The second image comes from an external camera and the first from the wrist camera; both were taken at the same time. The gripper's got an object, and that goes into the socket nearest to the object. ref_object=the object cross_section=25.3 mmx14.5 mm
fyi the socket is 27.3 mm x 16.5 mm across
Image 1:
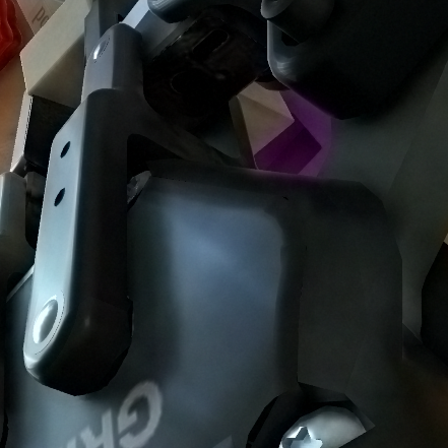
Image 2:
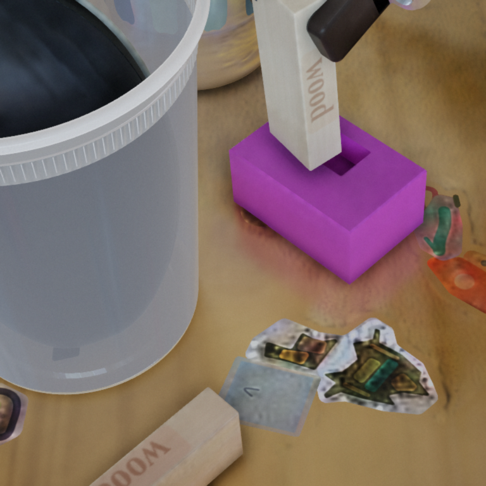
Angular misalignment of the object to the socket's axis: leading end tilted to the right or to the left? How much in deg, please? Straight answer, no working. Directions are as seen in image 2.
right, 3°

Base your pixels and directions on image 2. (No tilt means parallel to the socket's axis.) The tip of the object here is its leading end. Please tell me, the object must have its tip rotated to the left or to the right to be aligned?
To the left.

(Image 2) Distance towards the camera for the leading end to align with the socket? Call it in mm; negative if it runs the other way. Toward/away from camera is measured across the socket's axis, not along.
-4

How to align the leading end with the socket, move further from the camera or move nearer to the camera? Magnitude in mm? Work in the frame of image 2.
further, 4 mm

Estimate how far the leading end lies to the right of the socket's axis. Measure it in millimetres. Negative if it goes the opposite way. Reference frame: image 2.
-9

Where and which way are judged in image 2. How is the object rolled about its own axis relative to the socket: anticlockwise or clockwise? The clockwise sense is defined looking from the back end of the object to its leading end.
clockwise

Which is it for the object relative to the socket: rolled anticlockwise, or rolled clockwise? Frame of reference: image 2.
clockwise

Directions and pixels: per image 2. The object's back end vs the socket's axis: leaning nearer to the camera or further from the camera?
nearer

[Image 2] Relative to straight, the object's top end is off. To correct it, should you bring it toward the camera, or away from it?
away
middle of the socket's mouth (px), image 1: (276, 161)
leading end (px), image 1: (255, 129)
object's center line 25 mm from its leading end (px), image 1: (201, 104)
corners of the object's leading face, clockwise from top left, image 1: (218, 136), (276, 85), (295, 121), (233, 172)
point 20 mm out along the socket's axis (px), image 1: (239, 148)
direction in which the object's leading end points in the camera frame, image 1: [0.71, 0.33, 0.63]
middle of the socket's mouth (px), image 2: (329, 146)
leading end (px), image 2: (305, 142)
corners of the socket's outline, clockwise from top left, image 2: (287, 140), (317, 117), (371, 152), (341, 176)
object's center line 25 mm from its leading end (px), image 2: (300, 94)
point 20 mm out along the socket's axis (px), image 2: (328, 107)
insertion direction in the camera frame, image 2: [0.06, 0.65, 0.76]
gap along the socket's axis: 7 mm
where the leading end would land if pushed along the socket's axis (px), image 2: (305, 155)
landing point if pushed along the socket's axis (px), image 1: (267, 134)
